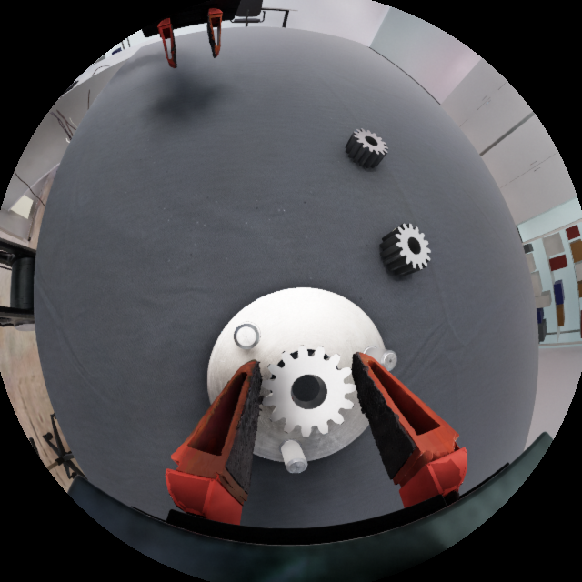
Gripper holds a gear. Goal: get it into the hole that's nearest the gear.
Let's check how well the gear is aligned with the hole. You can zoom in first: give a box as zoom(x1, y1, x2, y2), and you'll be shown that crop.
zoom(210, 270, 380, 440)
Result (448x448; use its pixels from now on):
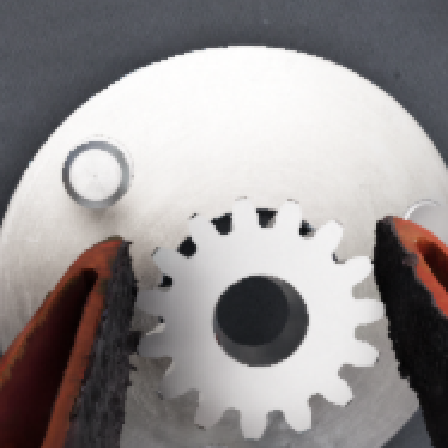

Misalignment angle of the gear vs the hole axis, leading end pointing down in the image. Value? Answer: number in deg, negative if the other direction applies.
14

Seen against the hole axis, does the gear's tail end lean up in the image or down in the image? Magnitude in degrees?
Up, 14°

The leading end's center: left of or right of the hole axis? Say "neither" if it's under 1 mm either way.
Left

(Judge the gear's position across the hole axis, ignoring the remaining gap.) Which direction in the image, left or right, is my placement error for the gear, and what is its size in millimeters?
Left, 8.1 mm

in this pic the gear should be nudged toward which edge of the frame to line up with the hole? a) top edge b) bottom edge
b

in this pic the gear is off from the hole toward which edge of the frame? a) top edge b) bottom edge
a
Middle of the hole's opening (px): (254, 301)
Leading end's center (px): (252, 311)
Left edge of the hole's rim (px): (158, 306)
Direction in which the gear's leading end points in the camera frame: [0.02, 0.39, 0.92]
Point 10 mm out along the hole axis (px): (264, 312)
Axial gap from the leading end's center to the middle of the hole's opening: 0.0302 m
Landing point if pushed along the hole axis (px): (224, 278)
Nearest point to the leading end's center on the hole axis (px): (288, 338)
